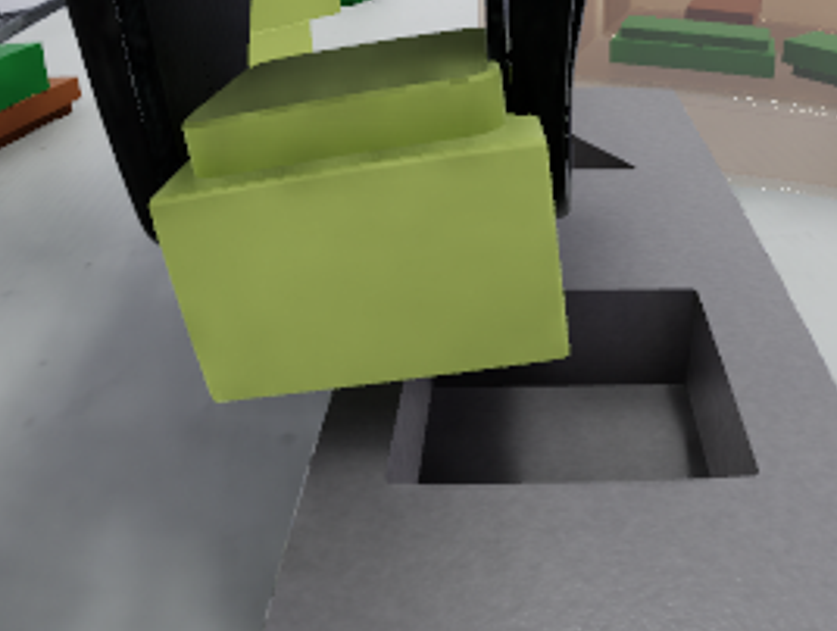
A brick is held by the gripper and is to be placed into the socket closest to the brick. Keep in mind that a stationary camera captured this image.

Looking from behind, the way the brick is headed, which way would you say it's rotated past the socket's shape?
Counterclockwise.
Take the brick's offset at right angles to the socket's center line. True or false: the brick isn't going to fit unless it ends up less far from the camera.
True
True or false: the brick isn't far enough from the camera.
False
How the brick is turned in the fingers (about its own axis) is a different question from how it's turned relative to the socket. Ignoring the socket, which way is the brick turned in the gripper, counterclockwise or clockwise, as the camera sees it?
It's turned counterclockwise in the gripper.
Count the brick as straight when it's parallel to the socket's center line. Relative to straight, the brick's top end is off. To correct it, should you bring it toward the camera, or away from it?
toward
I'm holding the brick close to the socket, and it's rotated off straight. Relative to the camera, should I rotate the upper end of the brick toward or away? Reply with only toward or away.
toward
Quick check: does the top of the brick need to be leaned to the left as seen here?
No.
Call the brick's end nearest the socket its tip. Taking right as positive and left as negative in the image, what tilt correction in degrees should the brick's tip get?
-6°
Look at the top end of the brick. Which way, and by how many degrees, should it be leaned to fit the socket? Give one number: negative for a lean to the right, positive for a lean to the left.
-6°
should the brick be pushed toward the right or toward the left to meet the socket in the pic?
toward the right
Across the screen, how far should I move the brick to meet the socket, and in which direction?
17 mm to the right
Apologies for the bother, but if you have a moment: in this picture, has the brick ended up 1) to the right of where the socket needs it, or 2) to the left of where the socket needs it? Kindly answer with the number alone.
2
